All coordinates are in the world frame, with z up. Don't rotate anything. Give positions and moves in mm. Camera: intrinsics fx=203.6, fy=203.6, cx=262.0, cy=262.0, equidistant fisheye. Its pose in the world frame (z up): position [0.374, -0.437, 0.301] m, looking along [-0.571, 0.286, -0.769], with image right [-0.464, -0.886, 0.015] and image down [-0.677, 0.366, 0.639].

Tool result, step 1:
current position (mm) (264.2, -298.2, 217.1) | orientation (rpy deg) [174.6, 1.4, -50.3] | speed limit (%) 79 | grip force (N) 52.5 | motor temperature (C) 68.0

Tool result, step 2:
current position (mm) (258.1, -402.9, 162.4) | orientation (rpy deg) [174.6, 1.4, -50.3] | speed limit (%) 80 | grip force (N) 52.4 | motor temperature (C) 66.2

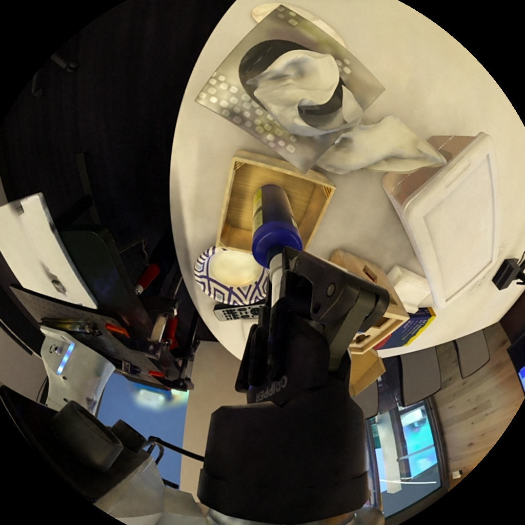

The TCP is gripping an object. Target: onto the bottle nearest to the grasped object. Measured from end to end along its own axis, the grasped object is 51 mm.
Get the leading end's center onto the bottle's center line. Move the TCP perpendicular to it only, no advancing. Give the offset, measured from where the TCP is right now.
(1.7, 5.0, 0.0)
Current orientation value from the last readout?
[174.6, 1.4, -50.3]
